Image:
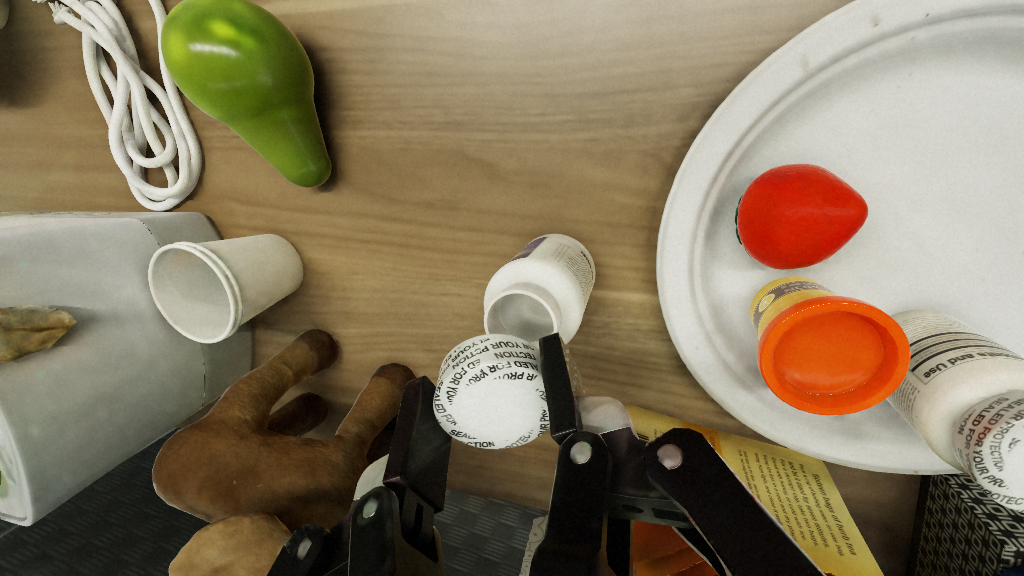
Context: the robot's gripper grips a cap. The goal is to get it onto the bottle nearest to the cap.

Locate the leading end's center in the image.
x=495, y=374
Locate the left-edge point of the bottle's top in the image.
x=483, y=321
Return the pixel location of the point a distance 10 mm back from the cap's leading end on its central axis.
x=494, y=395
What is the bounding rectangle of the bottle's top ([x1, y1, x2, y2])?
[484, 289, 557, 360]
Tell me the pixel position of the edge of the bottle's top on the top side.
x=519, y=289
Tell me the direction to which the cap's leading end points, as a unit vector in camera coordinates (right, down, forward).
[-0.02, -0.54, 0.84]
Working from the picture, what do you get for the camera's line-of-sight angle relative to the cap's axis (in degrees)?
44°
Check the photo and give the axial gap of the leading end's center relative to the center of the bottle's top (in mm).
32.6 mm
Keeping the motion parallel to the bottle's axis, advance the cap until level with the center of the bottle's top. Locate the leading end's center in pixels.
x=519, y=335
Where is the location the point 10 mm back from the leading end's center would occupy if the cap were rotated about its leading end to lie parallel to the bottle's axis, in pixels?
x=485, y=389
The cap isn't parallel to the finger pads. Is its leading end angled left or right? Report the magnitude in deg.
Left, 2°
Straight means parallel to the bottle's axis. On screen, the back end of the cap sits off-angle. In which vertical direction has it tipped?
Down
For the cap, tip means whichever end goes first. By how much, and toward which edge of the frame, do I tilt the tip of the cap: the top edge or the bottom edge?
14° toward the bottom edge
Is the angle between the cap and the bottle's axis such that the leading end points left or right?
Left
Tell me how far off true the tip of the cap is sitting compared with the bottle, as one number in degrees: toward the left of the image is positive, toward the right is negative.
17°
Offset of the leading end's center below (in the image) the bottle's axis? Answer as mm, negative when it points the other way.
4.4
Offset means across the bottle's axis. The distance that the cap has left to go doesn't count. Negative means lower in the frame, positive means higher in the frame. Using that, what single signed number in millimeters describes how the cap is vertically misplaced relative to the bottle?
-4.4 mm
